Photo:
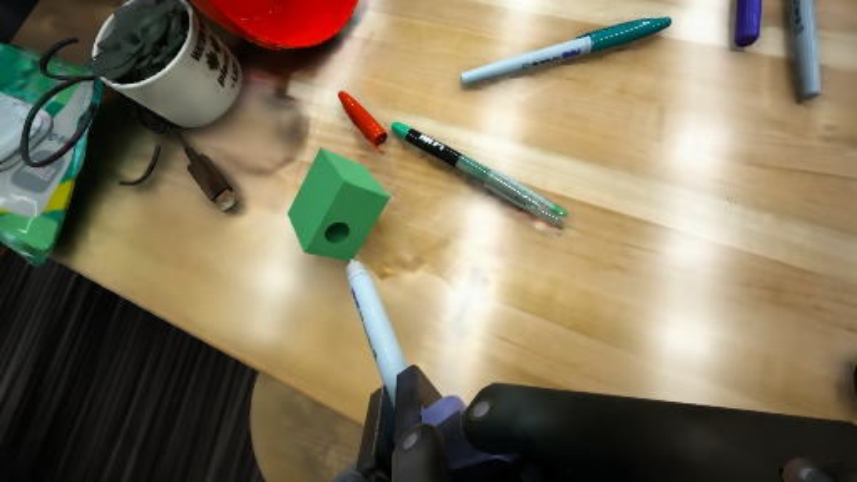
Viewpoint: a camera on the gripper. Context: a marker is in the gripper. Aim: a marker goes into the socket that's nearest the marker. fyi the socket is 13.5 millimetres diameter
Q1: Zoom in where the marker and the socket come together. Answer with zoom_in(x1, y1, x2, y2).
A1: zoom_in(290, 170, 460, 340)
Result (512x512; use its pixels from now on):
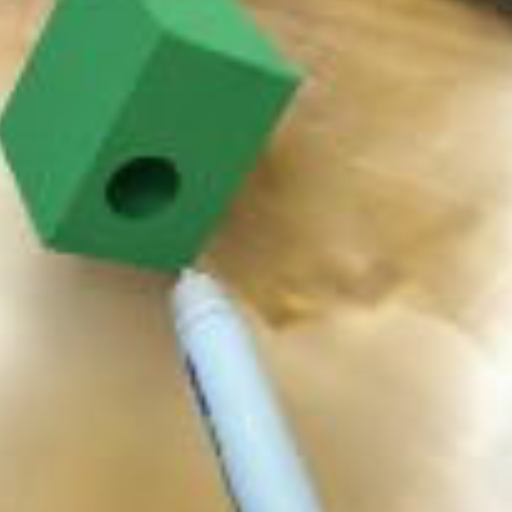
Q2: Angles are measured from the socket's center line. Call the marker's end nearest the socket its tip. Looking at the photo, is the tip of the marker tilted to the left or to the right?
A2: To the right.
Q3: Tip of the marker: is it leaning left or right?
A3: Right.
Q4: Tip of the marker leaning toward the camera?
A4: No
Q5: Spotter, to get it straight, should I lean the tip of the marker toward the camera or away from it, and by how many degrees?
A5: Toward the camera, 4°
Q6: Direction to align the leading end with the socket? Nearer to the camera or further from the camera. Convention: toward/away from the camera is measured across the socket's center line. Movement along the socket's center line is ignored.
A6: nearer
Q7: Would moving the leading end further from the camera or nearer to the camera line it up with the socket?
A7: nearer
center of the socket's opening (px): (143, 188)
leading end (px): (185, 268)
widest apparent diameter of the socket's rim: 77 px
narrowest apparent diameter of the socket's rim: 59 px
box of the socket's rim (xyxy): [105, 156, 179, 219]
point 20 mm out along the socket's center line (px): (180, 256)
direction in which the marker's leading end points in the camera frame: [-0.39, -0.57, 0.72]
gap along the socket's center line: 0.0210 m
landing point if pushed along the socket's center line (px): (145, 197)
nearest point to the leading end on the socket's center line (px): (182, 259)
